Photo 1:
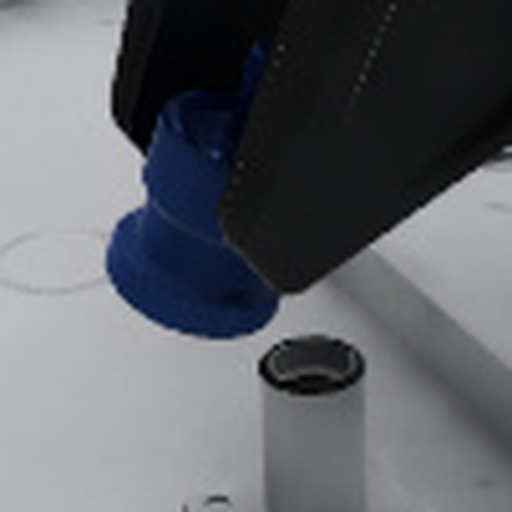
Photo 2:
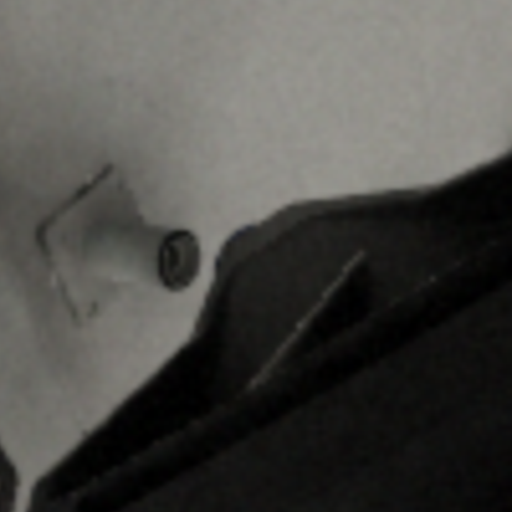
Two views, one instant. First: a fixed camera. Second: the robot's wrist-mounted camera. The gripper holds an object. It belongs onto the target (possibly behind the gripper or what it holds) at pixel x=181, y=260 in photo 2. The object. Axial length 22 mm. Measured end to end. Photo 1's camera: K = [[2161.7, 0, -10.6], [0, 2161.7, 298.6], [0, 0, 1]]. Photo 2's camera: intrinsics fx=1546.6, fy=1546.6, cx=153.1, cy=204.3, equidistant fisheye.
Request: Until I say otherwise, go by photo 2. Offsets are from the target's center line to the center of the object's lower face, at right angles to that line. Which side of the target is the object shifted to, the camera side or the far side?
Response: The far side, 10 mm.

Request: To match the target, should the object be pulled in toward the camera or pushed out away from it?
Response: Pulled in

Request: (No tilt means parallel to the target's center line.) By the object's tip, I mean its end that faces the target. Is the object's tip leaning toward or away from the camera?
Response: It's leaning away from the camera.

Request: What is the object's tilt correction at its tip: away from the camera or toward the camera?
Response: The tip needs 21° toward the camera.

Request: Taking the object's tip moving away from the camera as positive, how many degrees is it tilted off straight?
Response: 21°
